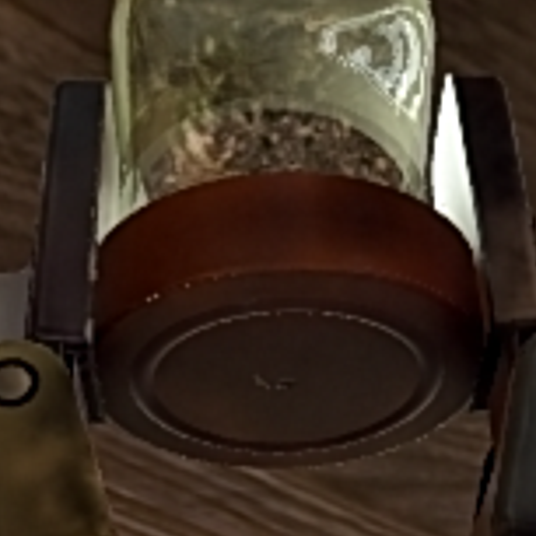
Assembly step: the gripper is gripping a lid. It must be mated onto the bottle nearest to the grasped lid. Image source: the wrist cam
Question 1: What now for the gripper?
Swing the lid's rear end 17° to the near side, pivoting on its leading end. Then guide it straight on.
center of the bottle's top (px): (274,229)
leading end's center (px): (282,292)
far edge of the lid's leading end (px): (285,388)
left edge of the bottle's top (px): (116,234)
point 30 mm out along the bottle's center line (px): (281,399)
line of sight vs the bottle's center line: 37°
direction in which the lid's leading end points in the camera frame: [-0.05, -0.65, 0.76]
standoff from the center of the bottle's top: 12 mm
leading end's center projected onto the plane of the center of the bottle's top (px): (279,230)
